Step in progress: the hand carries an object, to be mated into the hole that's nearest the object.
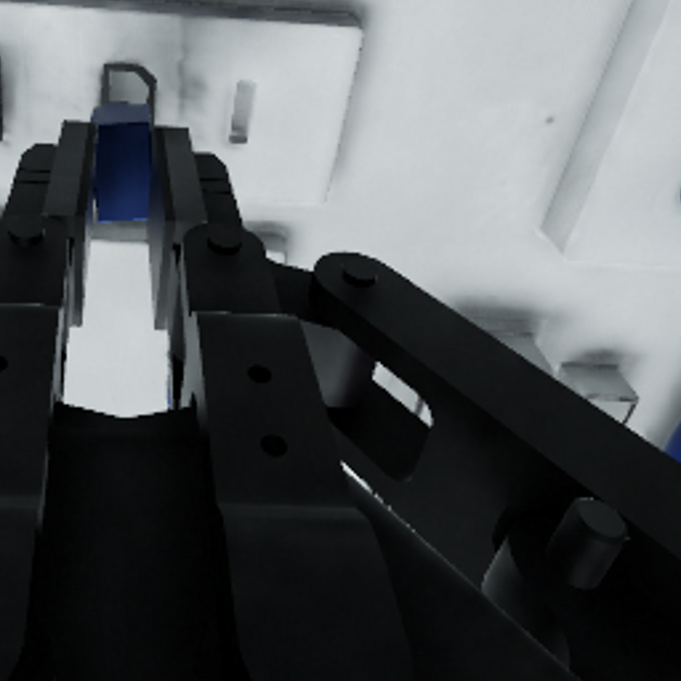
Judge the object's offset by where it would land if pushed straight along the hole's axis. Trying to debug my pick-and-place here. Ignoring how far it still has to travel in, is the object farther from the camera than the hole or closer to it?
Farther

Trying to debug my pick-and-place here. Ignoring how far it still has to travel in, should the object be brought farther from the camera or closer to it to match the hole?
Closer

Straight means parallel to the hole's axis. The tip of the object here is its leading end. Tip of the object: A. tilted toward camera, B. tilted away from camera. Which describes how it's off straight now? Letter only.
B

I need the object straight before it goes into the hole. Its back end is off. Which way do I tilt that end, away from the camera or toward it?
Away from the camera.

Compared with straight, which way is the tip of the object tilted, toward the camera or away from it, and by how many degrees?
Away from the camera, 9°
